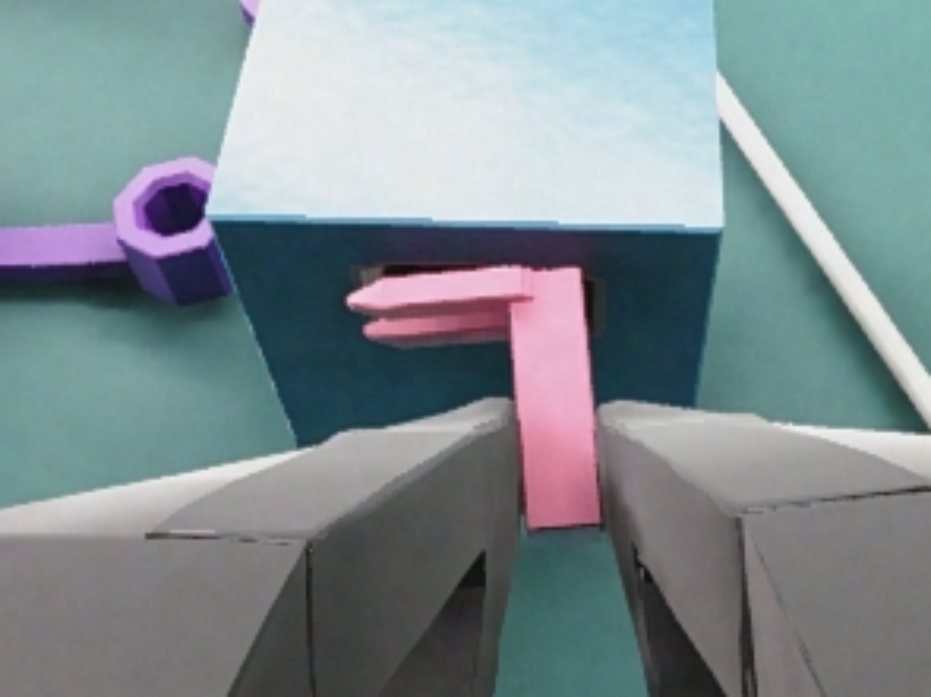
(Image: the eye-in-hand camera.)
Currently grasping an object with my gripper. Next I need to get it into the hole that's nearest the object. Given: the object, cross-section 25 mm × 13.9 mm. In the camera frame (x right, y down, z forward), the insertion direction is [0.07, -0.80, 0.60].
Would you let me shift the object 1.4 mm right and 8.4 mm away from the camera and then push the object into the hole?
No. Tilt the object's tail end 8° left and 12° towards the camera, pivoting on its leading end. Twist it 2° clockwise, as seen from its tail end. Then make that move, and guide it straight in.
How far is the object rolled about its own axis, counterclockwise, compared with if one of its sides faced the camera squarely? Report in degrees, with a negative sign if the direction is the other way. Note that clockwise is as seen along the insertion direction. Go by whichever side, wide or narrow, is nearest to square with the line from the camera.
5
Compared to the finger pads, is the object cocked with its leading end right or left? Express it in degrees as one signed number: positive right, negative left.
-2
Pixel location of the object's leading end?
(468, 294)
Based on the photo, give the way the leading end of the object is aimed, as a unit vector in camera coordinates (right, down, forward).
[-0.06, -0.91, 0.41]
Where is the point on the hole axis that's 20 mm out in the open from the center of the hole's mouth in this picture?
(465, 458)
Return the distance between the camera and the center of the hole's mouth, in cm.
14.8 cm
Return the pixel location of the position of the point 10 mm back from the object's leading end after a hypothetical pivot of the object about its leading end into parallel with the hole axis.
(460, 372)
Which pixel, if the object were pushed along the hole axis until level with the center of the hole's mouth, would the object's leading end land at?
(471, 263)
